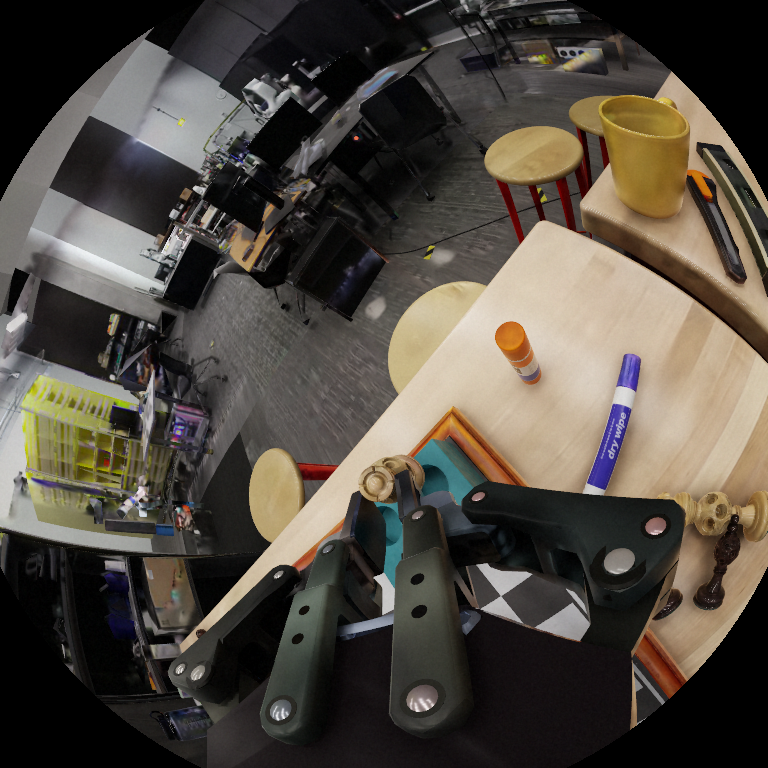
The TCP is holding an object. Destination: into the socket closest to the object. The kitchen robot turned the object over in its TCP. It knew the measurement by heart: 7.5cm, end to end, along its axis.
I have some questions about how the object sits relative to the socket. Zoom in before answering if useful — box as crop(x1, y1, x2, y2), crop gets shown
crop(220, 390, 470, 640)
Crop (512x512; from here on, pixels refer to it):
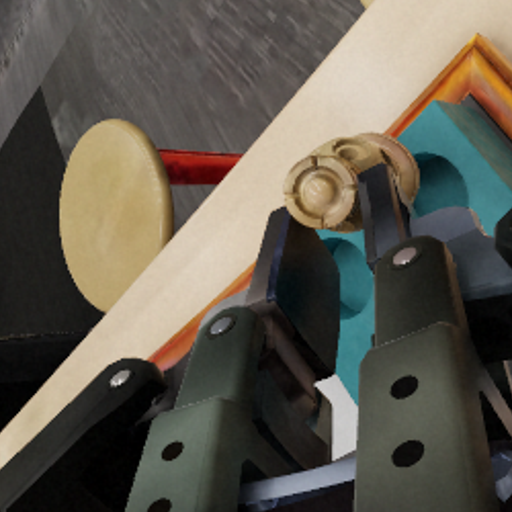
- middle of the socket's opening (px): (425, 198)
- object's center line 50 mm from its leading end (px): (341, 184)
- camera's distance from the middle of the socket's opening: 21.3 cm
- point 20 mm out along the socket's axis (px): (395, 200)
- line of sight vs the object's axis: 9°
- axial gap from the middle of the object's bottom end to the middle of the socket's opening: 21.7 mm
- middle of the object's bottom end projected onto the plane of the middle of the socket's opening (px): (406, 178)
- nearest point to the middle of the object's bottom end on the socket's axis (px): (392, 200)

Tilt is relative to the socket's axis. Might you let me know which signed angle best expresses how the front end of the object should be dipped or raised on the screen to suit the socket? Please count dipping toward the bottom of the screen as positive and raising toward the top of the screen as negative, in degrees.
+2°

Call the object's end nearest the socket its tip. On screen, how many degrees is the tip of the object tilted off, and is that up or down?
2°, up

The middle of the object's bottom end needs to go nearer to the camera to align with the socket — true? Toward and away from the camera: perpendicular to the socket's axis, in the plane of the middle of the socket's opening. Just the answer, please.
yes

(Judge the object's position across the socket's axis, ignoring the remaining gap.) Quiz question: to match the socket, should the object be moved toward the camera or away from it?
Toward it

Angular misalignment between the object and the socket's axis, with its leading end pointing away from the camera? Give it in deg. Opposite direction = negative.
+24

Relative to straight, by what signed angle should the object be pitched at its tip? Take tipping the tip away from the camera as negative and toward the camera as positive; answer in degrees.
+24°
